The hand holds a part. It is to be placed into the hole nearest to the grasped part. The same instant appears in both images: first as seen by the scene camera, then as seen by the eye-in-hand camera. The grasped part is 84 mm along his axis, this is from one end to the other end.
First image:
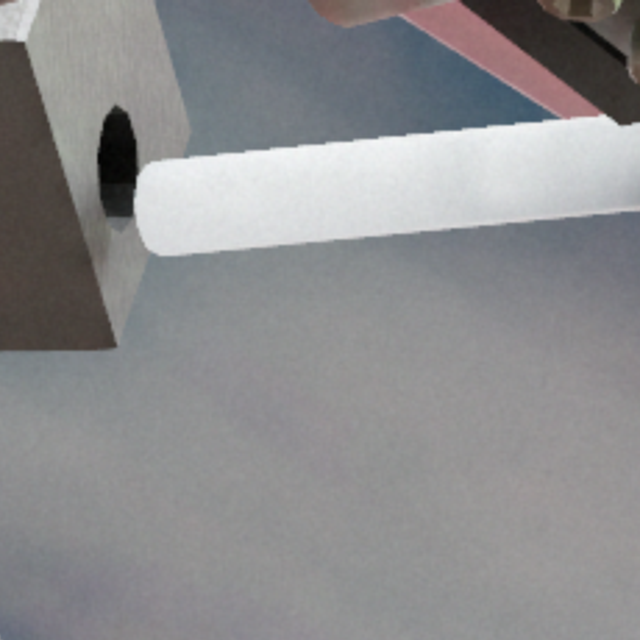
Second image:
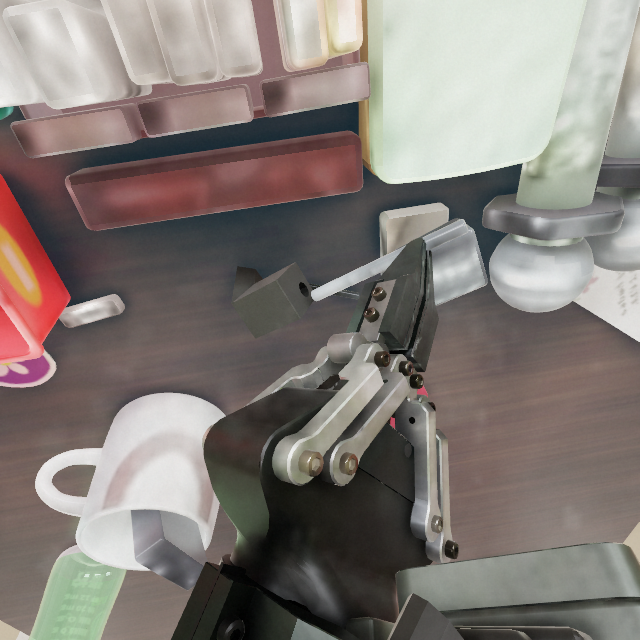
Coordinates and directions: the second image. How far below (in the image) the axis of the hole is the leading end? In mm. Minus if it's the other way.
6
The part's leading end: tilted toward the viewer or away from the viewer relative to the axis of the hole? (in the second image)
Away
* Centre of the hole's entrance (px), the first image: [118, 168]
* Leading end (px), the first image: [147, 210]
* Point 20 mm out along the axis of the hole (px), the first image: [390, 162]
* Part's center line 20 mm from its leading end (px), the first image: [419, 183]
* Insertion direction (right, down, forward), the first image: [-0.95, 0.00, 0.33]
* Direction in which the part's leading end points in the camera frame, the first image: [-0.93, 0.07, 0.36]
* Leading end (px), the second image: [314, 296]
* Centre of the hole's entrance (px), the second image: [304, 289]
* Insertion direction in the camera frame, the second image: [-0.81, 0.34, 0.47]
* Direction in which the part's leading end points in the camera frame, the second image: [-0.78, 0.32, 0.54]
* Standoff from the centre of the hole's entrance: 4 mm
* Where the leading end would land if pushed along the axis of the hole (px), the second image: [308, 298]
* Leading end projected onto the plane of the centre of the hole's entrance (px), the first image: [96, 211]
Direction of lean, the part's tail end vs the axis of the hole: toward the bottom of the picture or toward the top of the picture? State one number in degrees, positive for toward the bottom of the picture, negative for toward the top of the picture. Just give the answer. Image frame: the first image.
-4
